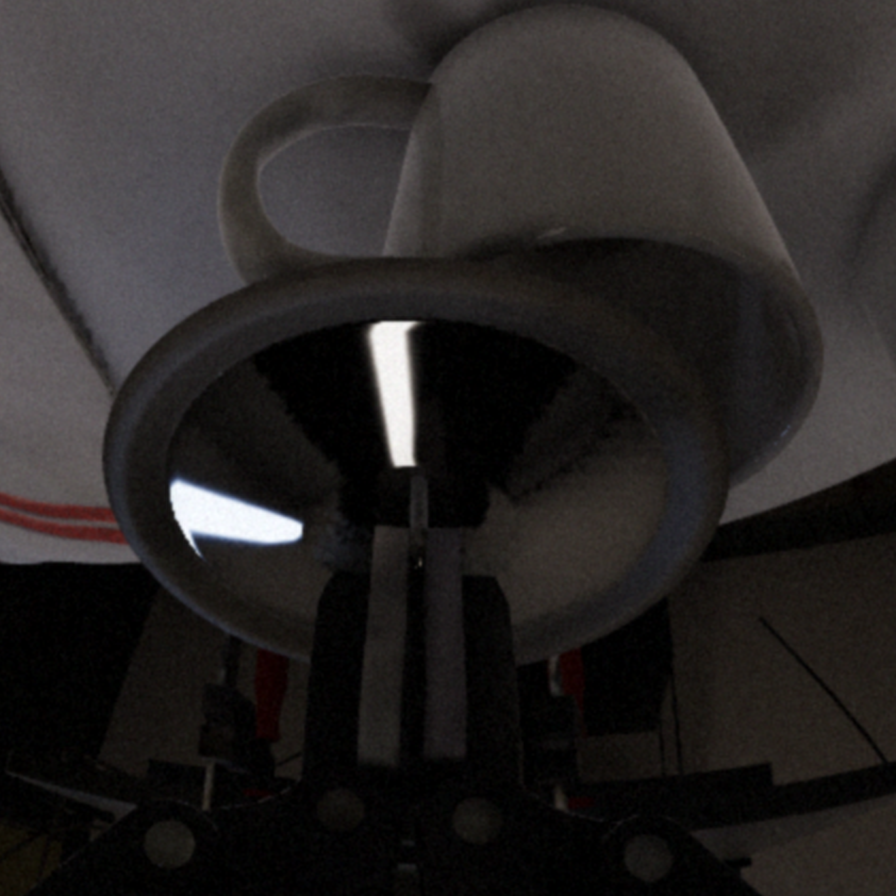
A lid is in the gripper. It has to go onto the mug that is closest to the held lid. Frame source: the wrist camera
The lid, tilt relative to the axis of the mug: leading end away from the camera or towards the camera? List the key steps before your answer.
If it were straight, the lid would be seen about 60° from end-on
It's seen about 52° from end-on
Its rear end leans 60 - 52 = 8° towards the camera, so its leading end points away from the camera
Answer: Away
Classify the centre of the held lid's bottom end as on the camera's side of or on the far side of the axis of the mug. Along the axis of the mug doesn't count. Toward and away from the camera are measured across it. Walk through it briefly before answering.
Leading end at (415, 522), mug at (596, 414)
Gap along the axis ≈ 20.6 mm
Pushed straight on, it lands at (425, 422)
Its miss has a component of 8.2 px away from the camera
Scale that way ≈ 3.62 px/mm
Offset = 8.2 / 3.62 = 2.3 mm
Answer: Far side
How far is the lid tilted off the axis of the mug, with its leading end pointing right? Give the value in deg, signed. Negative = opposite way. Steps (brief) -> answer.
Leading end at (415, 522)
10 mm back along its center line: (415, 574)
If it were straight, that would be at (410, 578)
The difference has a component of 5.6 px right
At about 6.58 px/mm, that's 5.6 / 6.58 = 0.9 mm
Its rear end leans asin(0.9 / 10) = 5° that way, so its leading end points left
Answer: -5
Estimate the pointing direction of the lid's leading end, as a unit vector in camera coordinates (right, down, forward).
[-0.05, -0.62, 0.78]
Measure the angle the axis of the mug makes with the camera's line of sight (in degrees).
51
